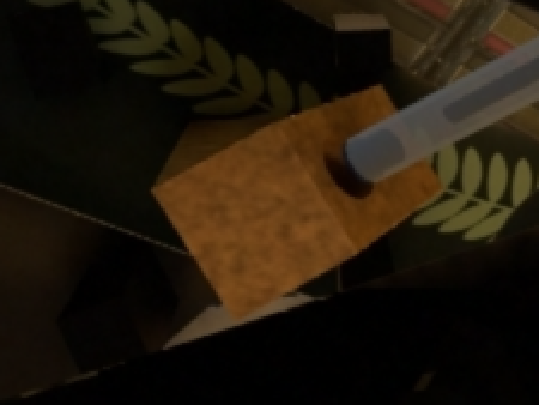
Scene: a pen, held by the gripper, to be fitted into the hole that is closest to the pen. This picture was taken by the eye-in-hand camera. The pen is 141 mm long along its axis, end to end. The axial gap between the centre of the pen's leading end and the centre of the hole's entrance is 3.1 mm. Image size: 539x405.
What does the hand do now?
Tilt the pen's rear end 16 degrees away from the camera, pivoting on its leading end. Shift the pen 2 mm away from the camera. Then slide it straight in.
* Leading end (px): [357, 162]
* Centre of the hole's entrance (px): [348, 166]
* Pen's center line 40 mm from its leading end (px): [519, 78]
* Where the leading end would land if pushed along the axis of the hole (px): [342, 171]
